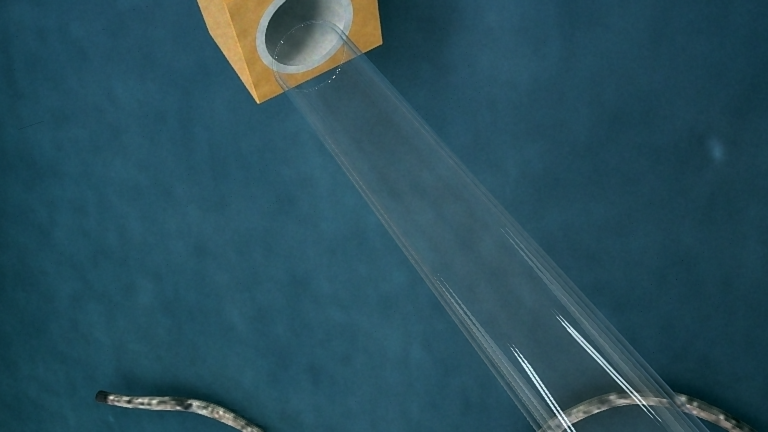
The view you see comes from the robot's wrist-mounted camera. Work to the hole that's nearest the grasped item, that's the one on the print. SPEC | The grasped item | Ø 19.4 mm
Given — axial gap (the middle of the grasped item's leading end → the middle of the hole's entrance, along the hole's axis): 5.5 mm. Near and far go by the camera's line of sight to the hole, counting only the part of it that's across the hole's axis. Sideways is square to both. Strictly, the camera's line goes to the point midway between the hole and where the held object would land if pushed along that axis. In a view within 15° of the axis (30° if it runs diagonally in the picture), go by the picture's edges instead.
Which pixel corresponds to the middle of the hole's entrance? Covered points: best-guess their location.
[305, 28]
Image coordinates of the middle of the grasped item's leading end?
[309, 56]
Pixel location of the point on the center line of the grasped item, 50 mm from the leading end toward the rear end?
[418, 188]
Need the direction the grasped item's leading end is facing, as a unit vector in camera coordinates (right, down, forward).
[-0.48, -0.64, 0.60]
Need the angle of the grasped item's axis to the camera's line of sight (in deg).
40°
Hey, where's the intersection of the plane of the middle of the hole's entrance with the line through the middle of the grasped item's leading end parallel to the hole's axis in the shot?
[299, 43]
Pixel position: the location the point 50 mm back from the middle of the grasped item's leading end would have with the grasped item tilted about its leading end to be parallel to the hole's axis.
[423, 202]
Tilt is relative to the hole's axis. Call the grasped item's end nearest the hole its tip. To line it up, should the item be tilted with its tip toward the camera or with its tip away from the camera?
Tilt it 6° with its tip toward the camera.
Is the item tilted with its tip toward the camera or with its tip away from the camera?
It's tilted 6° with its tip away from the camera.
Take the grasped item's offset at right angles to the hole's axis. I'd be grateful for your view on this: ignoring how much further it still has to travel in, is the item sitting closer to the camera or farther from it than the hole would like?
farther
